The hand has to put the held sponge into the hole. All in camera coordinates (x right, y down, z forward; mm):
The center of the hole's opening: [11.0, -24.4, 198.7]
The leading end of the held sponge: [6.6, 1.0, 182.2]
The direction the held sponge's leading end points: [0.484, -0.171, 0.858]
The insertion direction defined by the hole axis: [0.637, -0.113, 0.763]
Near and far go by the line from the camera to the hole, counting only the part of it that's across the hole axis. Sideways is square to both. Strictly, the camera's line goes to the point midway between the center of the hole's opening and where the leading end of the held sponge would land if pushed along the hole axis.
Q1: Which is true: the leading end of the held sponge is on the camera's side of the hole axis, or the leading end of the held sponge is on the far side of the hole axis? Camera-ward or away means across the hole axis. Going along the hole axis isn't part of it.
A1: Camera's side
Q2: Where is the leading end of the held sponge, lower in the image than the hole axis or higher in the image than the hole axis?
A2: Lower
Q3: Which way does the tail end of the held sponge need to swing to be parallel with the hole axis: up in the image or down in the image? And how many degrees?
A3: Up, 4 deg
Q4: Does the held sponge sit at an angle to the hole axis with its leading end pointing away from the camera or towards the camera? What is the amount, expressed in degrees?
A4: Away, 10 deg
